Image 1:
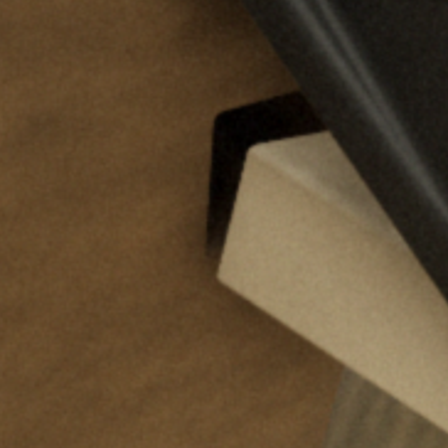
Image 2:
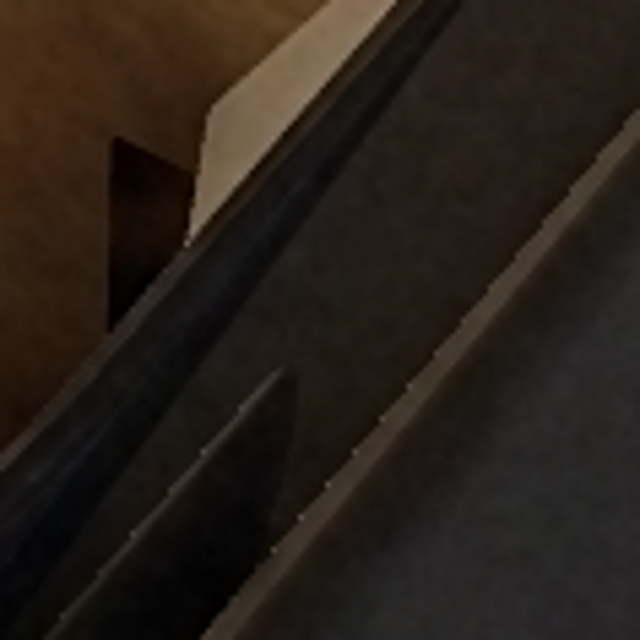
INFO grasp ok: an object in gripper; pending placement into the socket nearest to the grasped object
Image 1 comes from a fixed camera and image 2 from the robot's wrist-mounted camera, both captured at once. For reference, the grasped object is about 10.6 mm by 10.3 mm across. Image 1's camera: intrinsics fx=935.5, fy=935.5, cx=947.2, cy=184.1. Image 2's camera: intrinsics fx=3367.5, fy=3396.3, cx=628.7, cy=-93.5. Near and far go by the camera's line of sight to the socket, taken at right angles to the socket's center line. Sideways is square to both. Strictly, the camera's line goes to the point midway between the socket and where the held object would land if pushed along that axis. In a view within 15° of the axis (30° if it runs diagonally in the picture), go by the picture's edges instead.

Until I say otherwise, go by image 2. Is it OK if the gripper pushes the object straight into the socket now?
Not yet. Roll the object 8 degrees counterclockwise, as seen from its tail end. Move the object 1.5 mm to the near side. Then slide it straight in.
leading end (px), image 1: [301, 196]
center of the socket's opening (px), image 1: [292, 162]
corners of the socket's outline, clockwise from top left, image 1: [213, 113], [374, 69], [354, 200], [204, 261]
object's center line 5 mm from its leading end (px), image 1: [359, 232]
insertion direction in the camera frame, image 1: [-0.86, -0.49, 0.11]
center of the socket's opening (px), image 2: [235, 314]
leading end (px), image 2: [298, 271]
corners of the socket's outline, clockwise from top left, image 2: [111, 131], [351, 257], [363, 501], [106, 378]
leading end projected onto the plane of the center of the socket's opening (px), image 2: [260, 304]
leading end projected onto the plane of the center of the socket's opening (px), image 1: [275, 179]

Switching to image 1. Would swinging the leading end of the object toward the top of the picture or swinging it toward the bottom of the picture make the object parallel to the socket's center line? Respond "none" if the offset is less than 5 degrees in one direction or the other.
none
